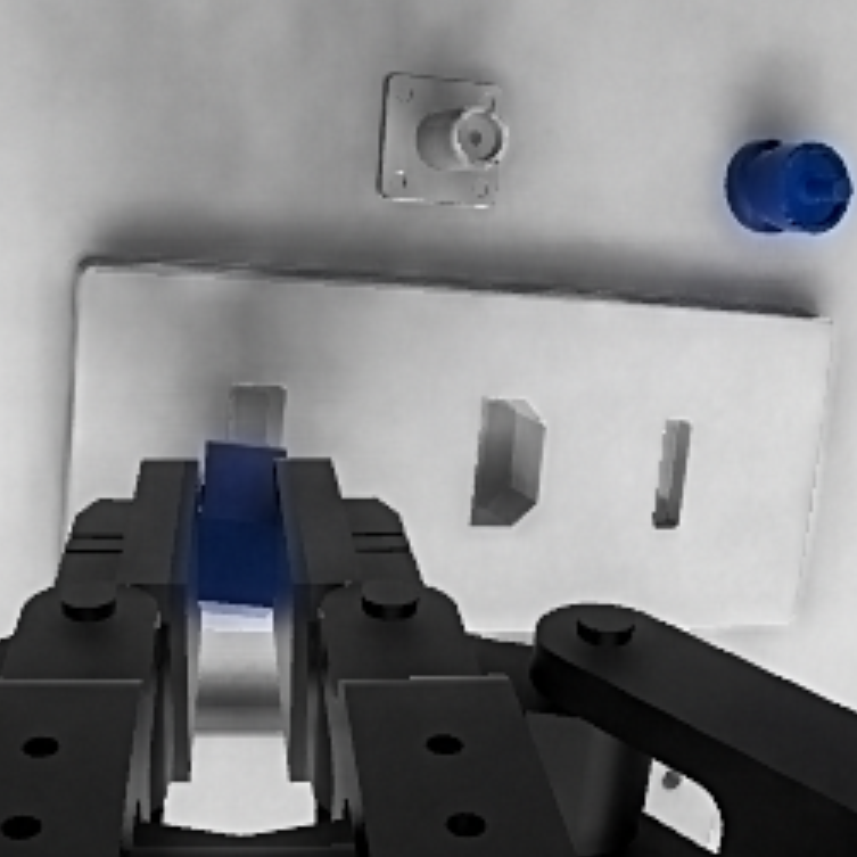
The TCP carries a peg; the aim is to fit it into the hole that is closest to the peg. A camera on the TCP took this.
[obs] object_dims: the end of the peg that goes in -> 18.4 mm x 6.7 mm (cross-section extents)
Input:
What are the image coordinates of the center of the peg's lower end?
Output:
[236, 510]
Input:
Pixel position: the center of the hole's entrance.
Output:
[253, 456]
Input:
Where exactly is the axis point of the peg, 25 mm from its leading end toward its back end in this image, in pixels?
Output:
[237, 561]
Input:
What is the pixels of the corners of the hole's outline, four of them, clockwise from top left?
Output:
[231, 383], [286, 386], [275, 526], [221, 525]
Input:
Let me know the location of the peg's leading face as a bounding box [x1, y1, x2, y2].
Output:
[203, 438, 270, 580]
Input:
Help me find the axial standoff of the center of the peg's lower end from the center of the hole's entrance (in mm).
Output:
7.2 mm
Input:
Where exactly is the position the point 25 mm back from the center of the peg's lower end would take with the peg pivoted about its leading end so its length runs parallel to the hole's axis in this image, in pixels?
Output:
[275, 563]
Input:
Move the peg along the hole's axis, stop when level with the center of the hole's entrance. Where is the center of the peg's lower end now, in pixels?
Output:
[227, 498]
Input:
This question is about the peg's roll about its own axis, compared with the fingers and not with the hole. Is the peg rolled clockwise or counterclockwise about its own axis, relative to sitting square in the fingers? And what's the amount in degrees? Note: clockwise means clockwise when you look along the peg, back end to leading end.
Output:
Clockwise, 7°
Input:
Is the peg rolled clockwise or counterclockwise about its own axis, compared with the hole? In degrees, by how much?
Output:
Clockwise, 2°
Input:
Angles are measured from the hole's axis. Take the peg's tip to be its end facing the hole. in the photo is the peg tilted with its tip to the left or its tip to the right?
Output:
right
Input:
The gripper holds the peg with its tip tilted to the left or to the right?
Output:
The tip is tilted to the right.
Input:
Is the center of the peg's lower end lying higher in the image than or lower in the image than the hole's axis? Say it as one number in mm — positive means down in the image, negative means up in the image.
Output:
5.7
